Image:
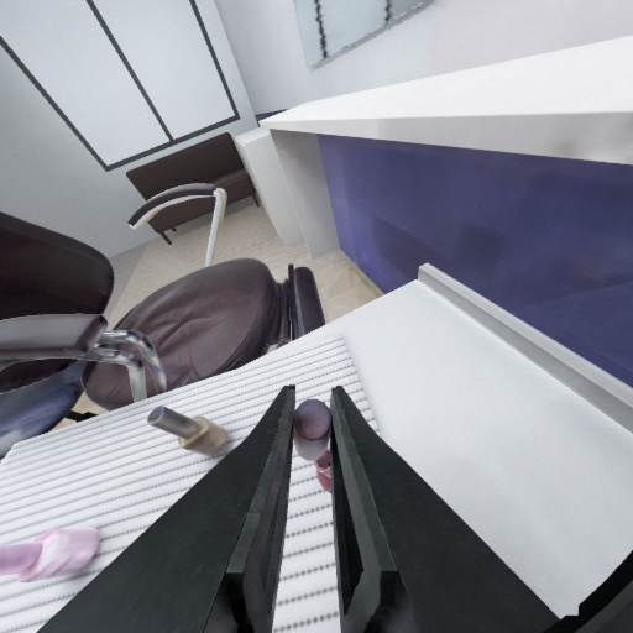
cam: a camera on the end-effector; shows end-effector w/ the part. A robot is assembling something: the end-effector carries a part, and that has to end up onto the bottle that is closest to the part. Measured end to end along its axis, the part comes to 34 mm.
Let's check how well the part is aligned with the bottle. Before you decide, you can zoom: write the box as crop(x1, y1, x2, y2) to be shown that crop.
crop(220, 380, 350, 510)
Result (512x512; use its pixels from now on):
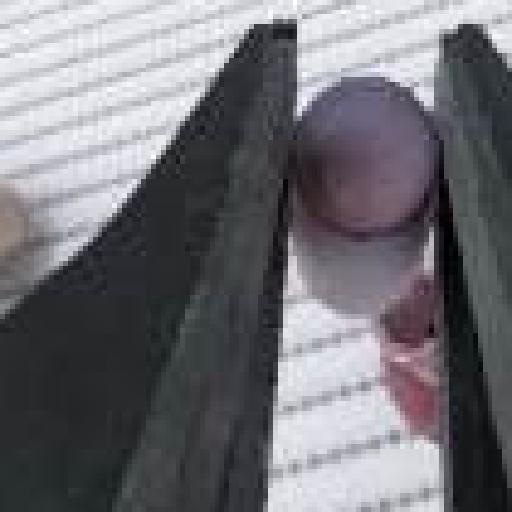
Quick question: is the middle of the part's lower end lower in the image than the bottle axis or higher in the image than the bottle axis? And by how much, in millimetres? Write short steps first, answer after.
Leading end at [359, 240], bottle at [410, 310]
Gap along the axis ≈ 27.2 mm
Pushed straight on, it lands at [412, 288]
Its miss has a component of 21.4 px toward the top of the picture
Scale that way ≈ 8.14 px/mm
Offset = 21.4 / 8.14 = 2.6 mm
Answer: 2.6 mm higher
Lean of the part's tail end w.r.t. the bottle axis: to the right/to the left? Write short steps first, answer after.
Leading end at [359, 240]
30 mm back along its center line: [365, 160]
If it were straight, that would be at [272, 160]
The difference has a component of 89.2 px to the right
At about 10.01 px/mm, that's 89.2 / 10.01 = 8.9 mm
Its tail end leans asin(8.9 / 30) = 17° that way, so its leading end points to the left
Answer: Right
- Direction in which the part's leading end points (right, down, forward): [-0.04, 0.67, 0.74]
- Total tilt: 17°
